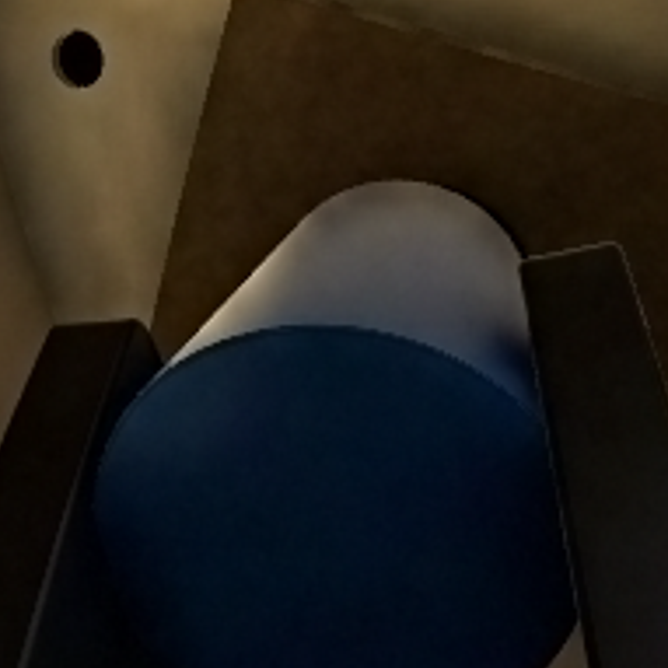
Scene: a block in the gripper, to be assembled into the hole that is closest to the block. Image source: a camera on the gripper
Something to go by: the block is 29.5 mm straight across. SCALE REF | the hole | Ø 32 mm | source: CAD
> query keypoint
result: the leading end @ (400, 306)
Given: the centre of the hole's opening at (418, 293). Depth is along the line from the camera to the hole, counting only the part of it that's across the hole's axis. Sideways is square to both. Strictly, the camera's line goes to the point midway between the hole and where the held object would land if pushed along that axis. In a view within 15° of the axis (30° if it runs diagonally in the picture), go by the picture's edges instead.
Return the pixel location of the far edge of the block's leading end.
(354, 416)
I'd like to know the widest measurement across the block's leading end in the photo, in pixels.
261
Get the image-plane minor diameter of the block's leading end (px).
243
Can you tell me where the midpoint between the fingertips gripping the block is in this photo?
(359, 389)
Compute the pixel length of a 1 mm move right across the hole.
7.3
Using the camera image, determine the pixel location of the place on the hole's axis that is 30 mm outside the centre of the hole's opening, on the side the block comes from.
(386, 372)
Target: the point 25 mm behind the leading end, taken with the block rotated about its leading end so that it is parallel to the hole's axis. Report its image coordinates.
(363, 389)
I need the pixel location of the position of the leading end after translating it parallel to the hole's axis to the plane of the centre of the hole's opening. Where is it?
(424, 251)
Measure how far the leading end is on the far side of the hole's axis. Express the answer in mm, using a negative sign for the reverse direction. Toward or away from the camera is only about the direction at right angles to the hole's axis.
-6
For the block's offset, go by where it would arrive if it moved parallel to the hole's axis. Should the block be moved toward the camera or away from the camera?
away from the camera
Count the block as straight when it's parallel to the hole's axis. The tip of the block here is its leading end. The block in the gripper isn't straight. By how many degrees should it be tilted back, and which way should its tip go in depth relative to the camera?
4°, tip toward the camera
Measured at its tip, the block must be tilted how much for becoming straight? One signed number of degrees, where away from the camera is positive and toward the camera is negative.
-4°
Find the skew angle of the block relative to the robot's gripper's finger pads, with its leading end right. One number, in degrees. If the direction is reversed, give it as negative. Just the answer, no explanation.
-1
